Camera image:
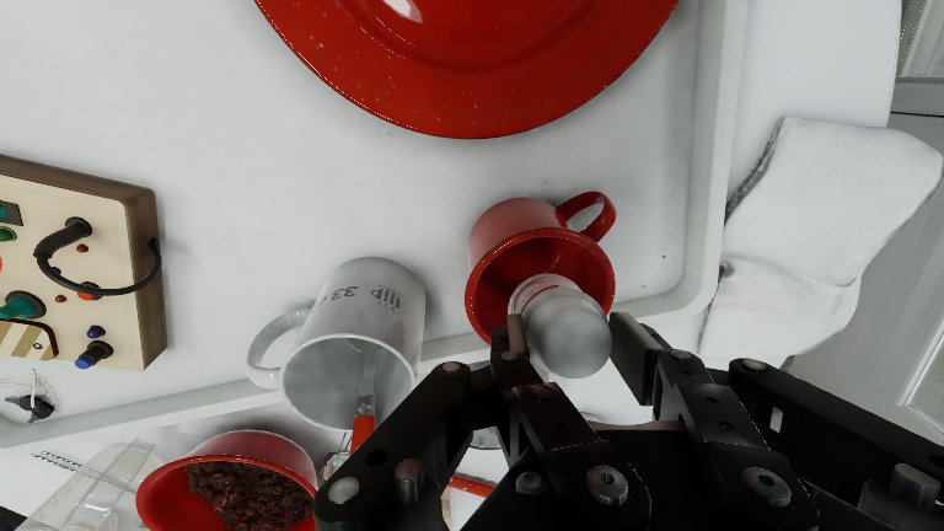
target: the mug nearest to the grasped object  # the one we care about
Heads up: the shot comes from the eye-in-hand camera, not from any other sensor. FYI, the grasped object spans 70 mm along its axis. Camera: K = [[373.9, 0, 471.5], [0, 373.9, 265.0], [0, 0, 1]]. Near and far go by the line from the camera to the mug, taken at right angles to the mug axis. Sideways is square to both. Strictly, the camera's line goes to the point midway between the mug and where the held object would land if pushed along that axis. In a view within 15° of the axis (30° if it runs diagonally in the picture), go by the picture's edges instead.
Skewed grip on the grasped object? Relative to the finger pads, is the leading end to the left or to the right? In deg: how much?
0°
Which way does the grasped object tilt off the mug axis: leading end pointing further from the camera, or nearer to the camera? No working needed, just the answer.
Further
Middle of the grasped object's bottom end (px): [547, 313]
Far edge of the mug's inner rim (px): [562, 348]
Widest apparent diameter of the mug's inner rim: 138 px
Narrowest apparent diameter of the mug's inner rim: 113 px
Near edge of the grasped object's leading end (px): [530, 276]
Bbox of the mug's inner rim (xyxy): [472, 236, 607, 354]
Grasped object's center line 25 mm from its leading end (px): [555, 321]
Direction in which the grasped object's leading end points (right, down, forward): [0.05, -0.04, 1.00]
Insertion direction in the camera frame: [-0.07, -0.45, 0.89]
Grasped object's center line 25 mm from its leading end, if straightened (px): [559, 340]
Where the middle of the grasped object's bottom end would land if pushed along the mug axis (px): [542, 299]
